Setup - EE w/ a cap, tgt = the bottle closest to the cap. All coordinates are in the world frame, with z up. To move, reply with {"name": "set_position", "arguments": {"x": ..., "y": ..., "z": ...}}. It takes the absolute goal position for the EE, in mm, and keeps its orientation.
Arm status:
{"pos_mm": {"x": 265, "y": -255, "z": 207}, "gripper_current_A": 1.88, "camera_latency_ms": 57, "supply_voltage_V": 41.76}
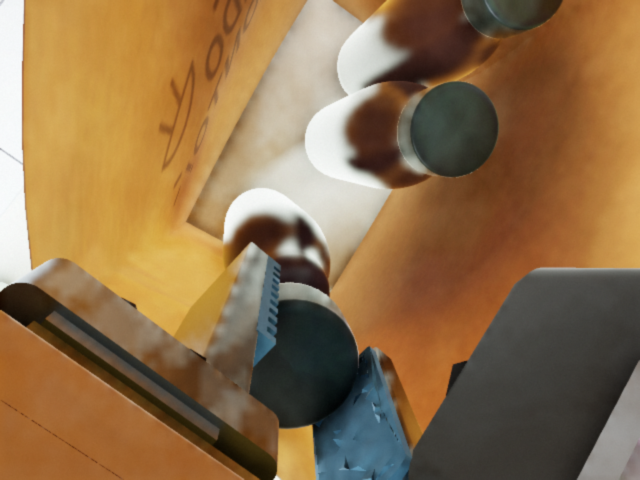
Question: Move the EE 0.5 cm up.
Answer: {"name": "set_position", "arguments": {"x": 265, "y": -255, "z": 212}}
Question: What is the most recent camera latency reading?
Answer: 57 ms
